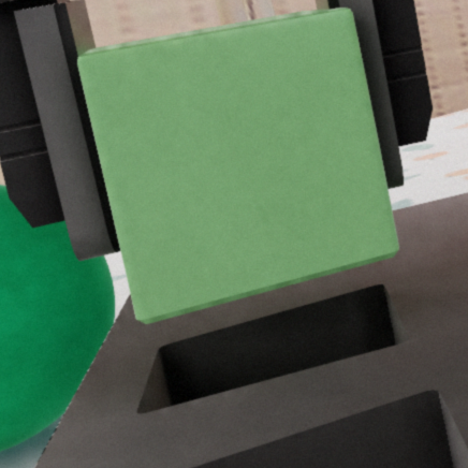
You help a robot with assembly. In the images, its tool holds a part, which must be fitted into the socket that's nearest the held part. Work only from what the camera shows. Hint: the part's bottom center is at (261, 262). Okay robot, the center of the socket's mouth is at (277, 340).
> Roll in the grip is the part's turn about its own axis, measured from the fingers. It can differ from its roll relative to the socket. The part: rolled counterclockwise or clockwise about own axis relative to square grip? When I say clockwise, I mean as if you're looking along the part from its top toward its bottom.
counterclockwise

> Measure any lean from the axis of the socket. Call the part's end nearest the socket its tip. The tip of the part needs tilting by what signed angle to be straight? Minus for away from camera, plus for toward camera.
+3°

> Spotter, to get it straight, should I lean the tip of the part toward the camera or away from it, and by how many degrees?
Toward the camera, 3°

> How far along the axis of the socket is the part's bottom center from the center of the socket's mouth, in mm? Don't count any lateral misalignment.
12.4 mm

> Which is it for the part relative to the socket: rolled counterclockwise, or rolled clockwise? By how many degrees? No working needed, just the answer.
counterclockwise, 6 deg

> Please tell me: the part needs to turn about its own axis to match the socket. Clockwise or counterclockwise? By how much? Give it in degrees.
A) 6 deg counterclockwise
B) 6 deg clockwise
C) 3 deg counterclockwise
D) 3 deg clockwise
B

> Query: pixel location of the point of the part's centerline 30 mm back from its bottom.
(223, 79)

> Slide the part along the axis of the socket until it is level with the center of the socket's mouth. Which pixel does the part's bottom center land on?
(277, 337)

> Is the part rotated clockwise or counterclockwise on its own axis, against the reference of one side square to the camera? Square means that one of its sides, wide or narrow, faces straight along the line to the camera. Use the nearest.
counterclockwise

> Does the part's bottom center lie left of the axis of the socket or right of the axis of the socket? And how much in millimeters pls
right, 0.2 mm
